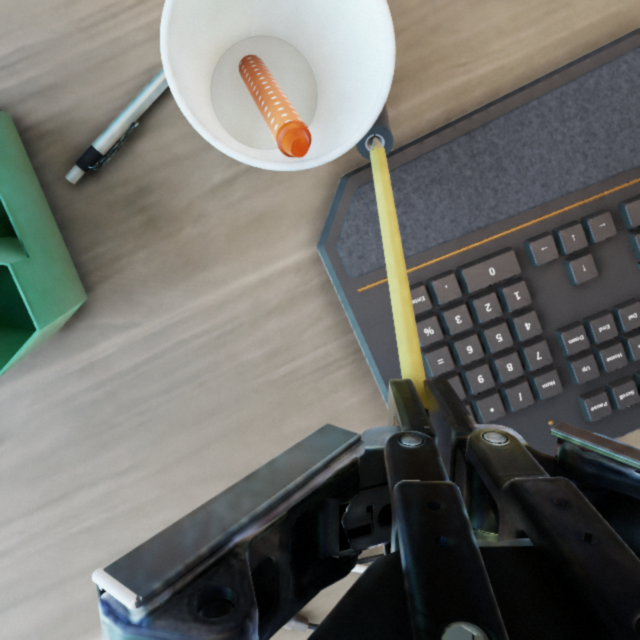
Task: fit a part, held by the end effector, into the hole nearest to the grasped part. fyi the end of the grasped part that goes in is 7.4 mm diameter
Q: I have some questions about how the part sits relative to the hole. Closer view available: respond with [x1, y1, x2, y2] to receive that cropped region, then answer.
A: [320, 80, 420, 180]
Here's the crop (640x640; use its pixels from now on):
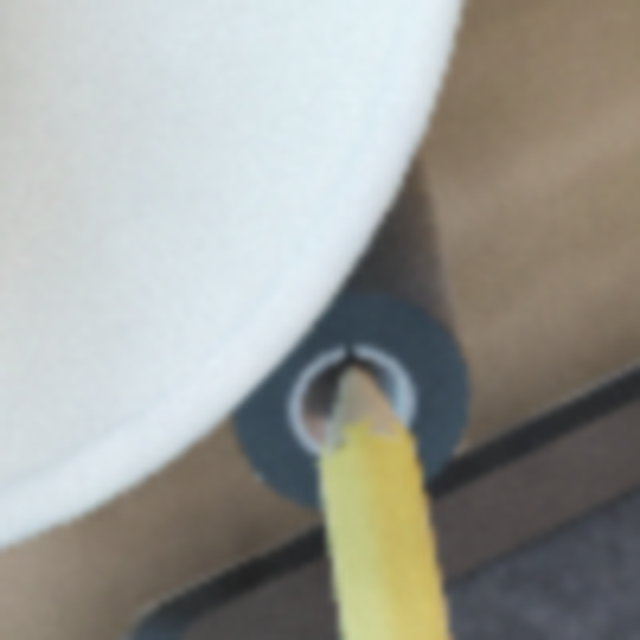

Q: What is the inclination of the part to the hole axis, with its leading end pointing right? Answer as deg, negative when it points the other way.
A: -0.1

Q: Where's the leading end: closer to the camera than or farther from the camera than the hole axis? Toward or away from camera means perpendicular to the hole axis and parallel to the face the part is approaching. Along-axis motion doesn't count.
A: closer

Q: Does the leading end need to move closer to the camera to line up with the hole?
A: no

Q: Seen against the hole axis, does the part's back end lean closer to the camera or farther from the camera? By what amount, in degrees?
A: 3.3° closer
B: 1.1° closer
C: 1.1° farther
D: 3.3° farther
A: D

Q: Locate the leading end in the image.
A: [350, 351]

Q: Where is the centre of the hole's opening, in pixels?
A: [352, 406]

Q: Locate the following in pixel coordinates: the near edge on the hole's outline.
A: [344, 357]

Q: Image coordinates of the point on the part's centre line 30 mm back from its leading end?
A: [386, 574]

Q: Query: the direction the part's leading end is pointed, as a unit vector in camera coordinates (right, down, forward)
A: [-0.02, -0.75, 0.67]

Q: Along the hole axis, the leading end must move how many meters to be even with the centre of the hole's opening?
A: 0.0058 m

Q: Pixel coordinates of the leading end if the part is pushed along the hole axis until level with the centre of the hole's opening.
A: [345, 316]
